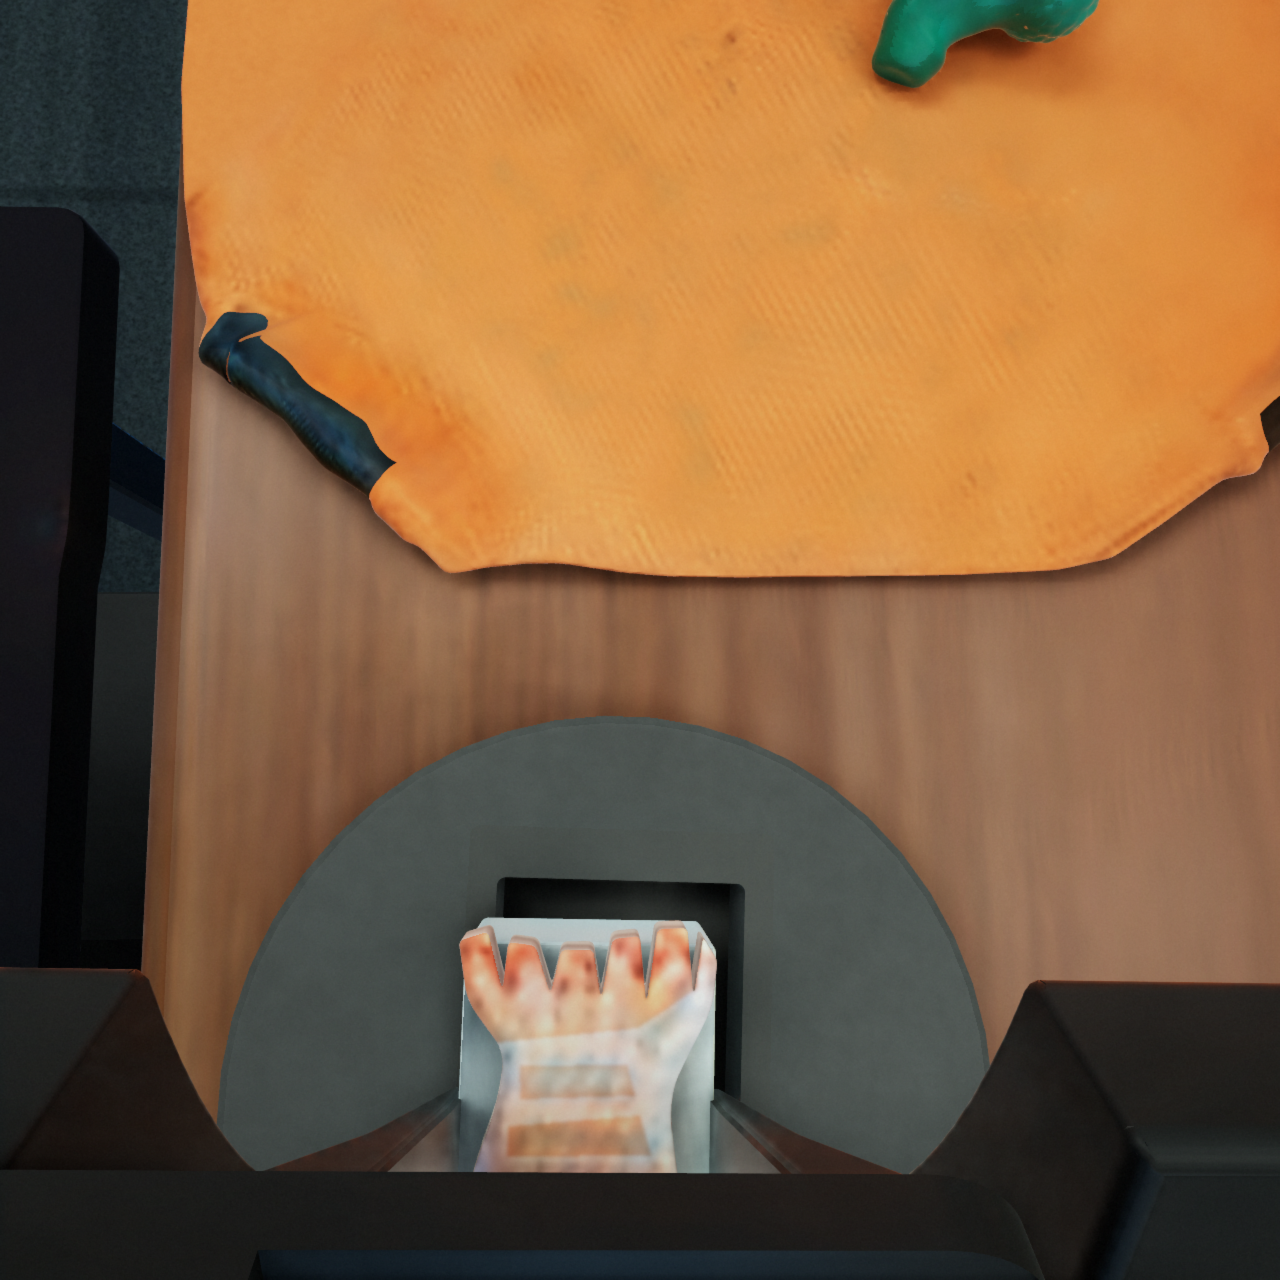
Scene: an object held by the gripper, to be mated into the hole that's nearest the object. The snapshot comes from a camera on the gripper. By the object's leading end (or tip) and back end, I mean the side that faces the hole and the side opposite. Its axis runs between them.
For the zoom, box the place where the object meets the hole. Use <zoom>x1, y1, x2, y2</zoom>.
<zoom>270, 640, 910, 1280</zoom>
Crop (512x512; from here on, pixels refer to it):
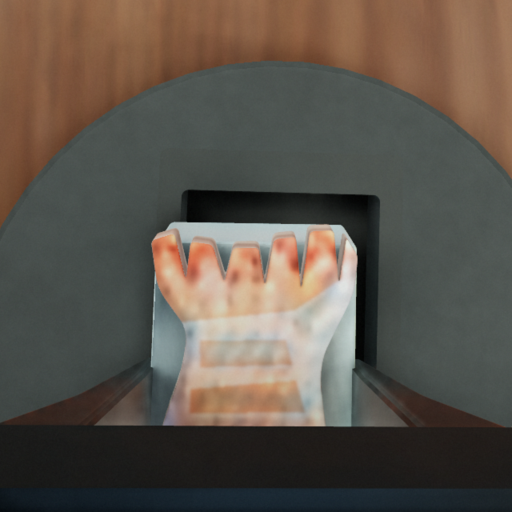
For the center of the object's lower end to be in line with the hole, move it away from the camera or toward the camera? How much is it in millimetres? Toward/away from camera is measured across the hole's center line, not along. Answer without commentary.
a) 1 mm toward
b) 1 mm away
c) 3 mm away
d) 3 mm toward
d
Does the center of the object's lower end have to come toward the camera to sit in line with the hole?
yes
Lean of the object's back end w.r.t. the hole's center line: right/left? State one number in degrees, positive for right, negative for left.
0
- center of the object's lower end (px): [252, 391]
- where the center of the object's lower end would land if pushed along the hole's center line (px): [252, 389]
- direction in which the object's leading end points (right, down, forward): [-0.05, 0.11, 0.99]
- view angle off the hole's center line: 19°
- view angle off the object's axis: 20°
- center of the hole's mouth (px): [275, 372]
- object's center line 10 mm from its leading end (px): [251, 411]
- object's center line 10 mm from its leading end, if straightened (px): [252, 411]
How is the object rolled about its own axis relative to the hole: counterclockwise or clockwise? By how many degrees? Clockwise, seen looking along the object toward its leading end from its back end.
1° counterclockwise
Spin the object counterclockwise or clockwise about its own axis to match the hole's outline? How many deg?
1° clockwise
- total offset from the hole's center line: 6 mm
